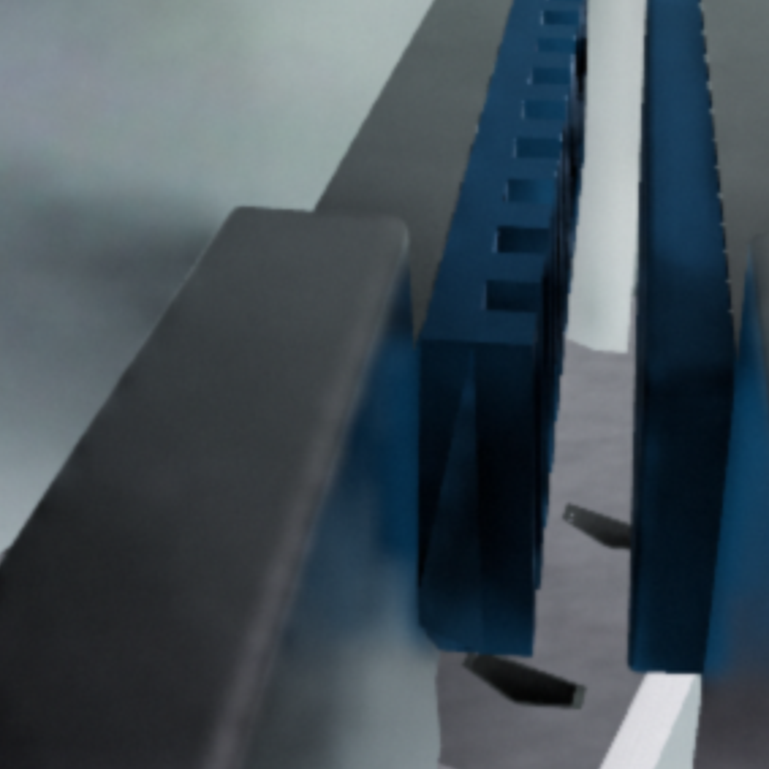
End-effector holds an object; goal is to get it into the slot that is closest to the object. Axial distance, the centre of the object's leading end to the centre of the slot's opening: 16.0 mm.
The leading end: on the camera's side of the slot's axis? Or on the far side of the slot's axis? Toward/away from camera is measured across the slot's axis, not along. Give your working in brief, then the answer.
Leading end at (595, 344), slot at (611, 533)
Gap along the axis ≈ 16.0 mm
Pushed straight in, it lands at (561, 510)
Its miss has a component of 11.4 px away from the camera
Scale that way ≈ 7.19 px/mm
Offset = 11.4 / 7.19 = 1.6 mm
Answer: far side
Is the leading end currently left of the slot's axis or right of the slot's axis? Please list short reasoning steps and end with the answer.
Leading end at (595, 344), slot at (611, 533)
Gap along the axis ≈ 16.0 mm
Pushed straight in, it lands at (561, 510)
Its miss has a component of 54.1 px left
Scale that way ≈ 12.45 px/mm
Offset = 54.1 / 12.45 = 4.3 mm
Answer: left
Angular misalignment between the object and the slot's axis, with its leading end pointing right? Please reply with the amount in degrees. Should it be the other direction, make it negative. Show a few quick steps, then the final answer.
Leading end at (595, 344)
20 mm back along its center line: (601, 107)
If it were straight, that would be at (645, 100)
The difference has a component of 40.1 px left
At about 14.34 px/mm, that's 40.1 / 14.34 = 2.8 mm
Its back end leans asin(2.8 / 20) = 8° that way, so its leading end points right
Answer: 8
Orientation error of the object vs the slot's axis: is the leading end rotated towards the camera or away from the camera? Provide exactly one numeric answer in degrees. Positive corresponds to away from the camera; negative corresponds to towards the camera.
7
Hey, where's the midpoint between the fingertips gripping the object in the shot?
(610, 43)
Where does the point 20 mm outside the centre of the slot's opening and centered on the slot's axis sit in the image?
(660, 320)
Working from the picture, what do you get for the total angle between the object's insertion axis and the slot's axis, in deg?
11°
